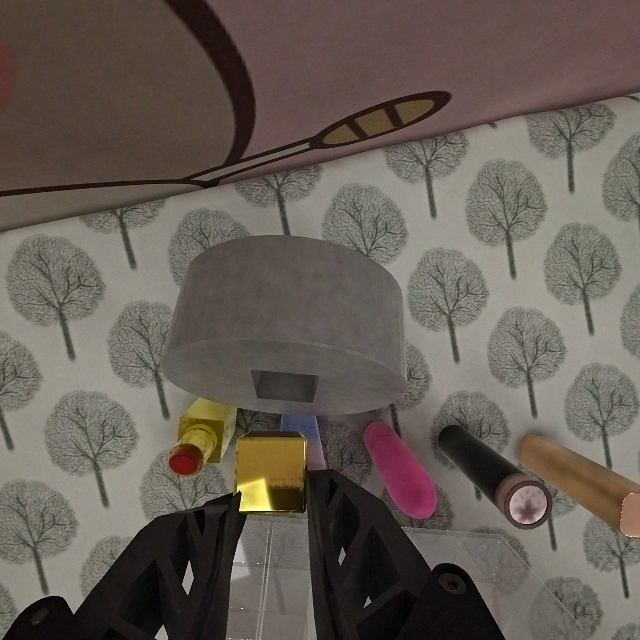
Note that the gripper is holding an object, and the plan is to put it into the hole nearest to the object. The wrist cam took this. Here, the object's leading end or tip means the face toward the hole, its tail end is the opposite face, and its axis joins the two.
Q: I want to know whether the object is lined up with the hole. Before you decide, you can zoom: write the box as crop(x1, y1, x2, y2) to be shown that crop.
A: crop(180, 340, 380, 540)
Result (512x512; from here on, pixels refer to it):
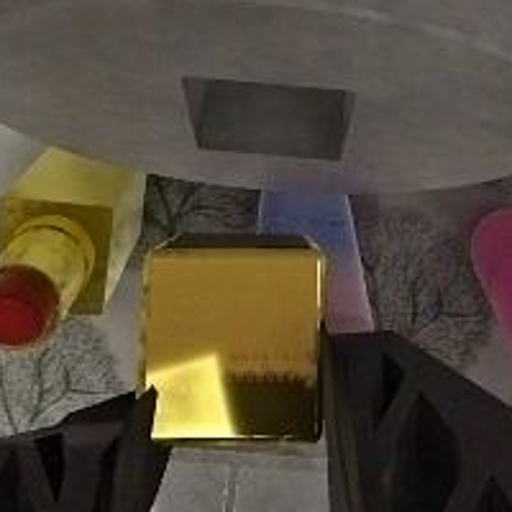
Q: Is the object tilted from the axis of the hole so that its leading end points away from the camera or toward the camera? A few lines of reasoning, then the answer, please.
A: If it were straight, the object would be seen about 80° from end-on
It's seen about 93° from end-on
Its tail end leans 93 - 80 = 13° away from the camera, so its leading end points toward the camera
Answer: toward
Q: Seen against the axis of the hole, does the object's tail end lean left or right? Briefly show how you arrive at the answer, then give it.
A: Leading end at [240, 239]
20 mm back along its center line: [233, 401]
If it were straight, that would be at [221, 404]
The difference has a component of 11.8 px right
At about 7.9 px/mm, that's 11.8 / 7.9 = 1.5 mm
Its tail end leans asin(1.5 / 20) = 4° that way, so its leading end points left
Answer: right
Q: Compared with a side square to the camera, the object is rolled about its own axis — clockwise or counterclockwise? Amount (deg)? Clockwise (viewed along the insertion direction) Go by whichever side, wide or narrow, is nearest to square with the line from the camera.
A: counterclockwise, 1 deg
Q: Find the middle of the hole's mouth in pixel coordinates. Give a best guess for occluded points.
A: [269, 123]
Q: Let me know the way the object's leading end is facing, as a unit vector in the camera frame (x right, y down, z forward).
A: [0.01, -0.97, 0.24]
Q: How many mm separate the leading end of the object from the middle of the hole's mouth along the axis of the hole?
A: 16.3 mm
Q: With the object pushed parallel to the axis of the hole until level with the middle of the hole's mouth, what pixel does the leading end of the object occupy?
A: [253, 121]
